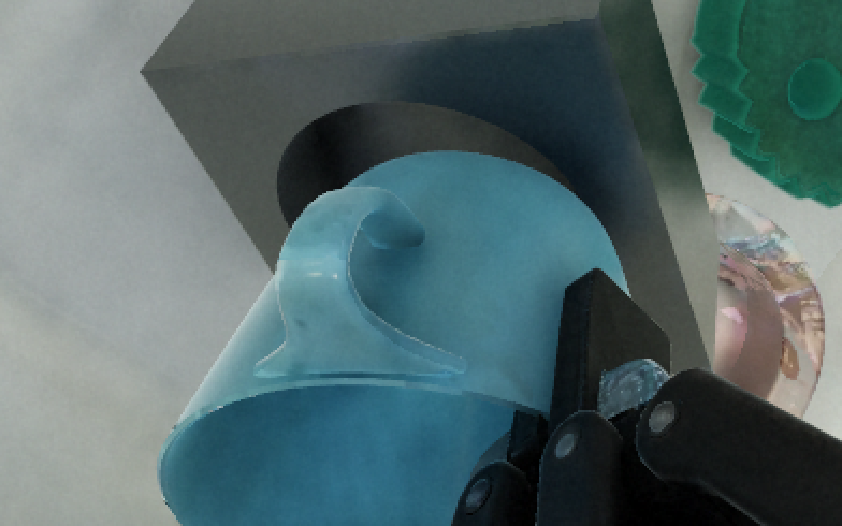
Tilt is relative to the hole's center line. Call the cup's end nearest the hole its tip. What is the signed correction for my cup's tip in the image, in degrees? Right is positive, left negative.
5°

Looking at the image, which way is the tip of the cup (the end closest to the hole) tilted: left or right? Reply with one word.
left

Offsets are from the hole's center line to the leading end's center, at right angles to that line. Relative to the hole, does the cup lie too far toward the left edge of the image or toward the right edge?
It lies too far toward the right edge.

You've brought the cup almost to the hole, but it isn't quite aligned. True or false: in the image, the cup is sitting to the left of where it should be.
False

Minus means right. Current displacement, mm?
-10 mm

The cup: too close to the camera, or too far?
Too close

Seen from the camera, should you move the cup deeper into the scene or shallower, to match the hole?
Deeper

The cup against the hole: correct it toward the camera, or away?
away
